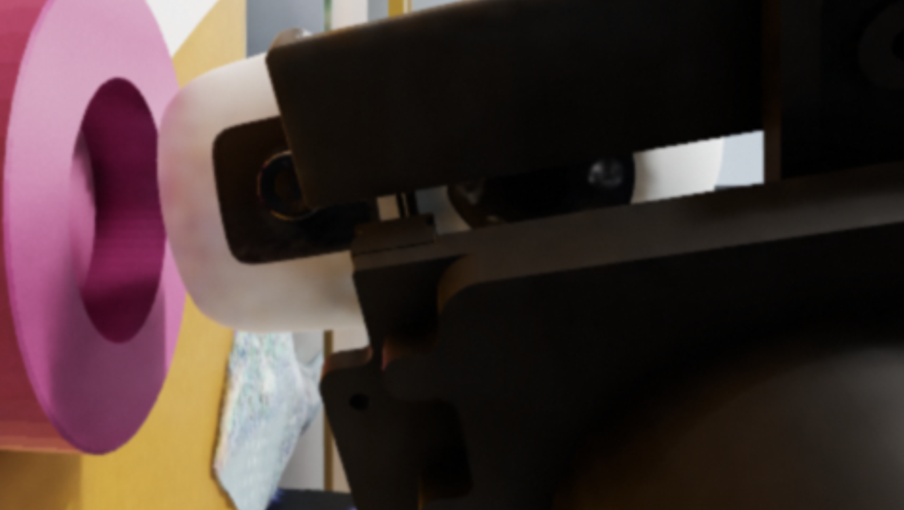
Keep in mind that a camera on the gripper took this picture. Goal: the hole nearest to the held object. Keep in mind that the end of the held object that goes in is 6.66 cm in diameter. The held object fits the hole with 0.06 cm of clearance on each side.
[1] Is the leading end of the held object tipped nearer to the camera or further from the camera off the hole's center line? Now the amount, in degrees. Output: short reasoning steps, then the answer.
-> If it were straight, the held object would be seen about 74° from end-on
It's seen about 73° from end-on
Its back end leans 74 - 73 = 1° nearer to the camera, so its leading end points further from the camera
Answer: further, 1°
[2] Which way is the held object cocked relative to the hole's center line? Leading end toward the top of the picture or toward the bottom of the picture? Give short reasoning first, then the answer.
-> Leading end at (196, 209)
20 mm back along its center line: (274, 195)
If it were straight, that would be at (276, 209)
The difference has a component of 14.2 px toward the top of the picture
At about 4.14 px/mm, that's 14.2 / 4.14 = 3.4 mm
Its back end leans asin(3.4 / 20) = 10° that way, so its leading end points toward the bottom of the picture
Answer: down
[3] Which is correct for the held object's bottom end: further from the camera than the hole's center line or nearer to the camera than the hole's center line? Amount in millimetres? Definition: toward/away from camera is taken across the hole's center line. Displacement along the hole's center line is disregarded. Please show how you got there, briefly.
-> Leading end at (196, 209), hole at (125, 210)
Gap along the axis ≈ 20.5 mm
Pushed straight in, it lands at (117, 209)
Its miss has a component of 8.1 px nearer to the camera
Scale that way ≈ 1.46 px/mm
Offset = 8.1 / 1.46 = 5.5 mm
Answer: nearer, 5.5 mm
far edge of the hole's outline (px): (167, 210)
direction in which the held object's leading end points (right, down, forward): [-0.97, 0.17, 0.19]
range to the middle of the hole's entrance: 21.7 cm
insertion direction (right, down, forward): [-0.98, -0.01, 0.18]
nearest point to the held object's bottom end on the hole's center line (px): (202, 211)
